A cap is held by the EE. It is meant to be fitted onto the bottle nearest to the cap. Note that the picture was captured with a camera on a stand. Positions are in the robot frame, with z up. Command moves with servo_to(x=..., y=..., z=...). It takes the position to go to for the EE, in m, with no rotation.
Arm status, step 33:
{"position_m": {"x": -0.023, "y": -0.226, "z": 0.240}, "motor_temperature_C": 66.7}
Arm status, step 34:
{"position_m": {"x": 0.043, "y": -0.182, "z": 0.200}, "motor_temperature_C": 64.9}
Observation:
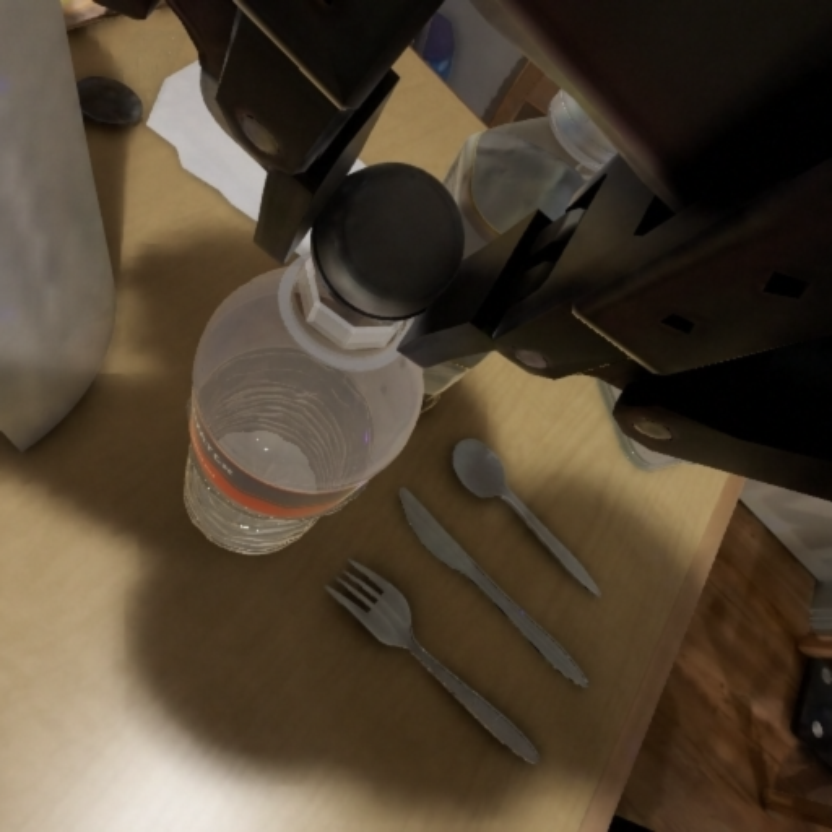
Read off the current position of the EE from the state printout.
{"x": 0.043, "y": -0.182, "z": 0.200}

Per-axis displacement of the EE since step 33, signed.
{"x": 0.066, "y": 0.044, "z": -0.040}

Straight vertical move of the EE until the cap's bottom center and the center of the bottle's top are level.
servo_to(x=0.043, y=-0.182, z=0.193)
